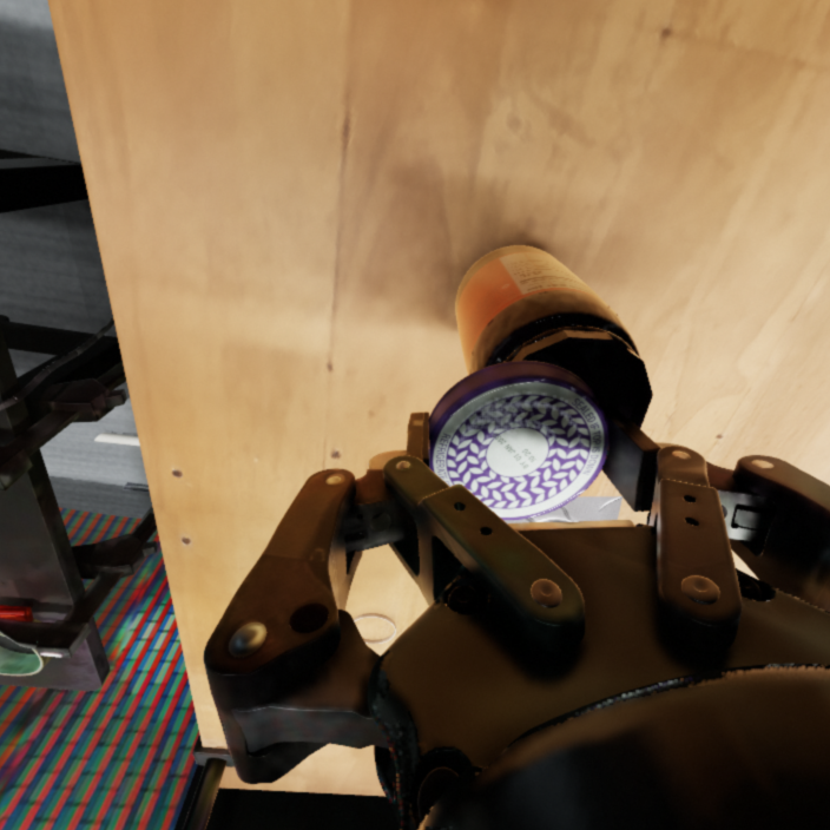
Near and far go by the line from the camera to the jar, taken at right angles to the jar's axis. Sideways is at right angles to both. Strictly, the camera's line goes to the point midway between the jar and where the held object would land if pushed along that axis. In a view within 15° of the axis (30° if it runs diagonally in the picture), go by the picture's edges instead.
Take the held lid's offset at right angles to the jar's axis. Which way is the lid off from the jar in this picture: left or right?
left

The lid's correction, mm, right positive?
25 mm
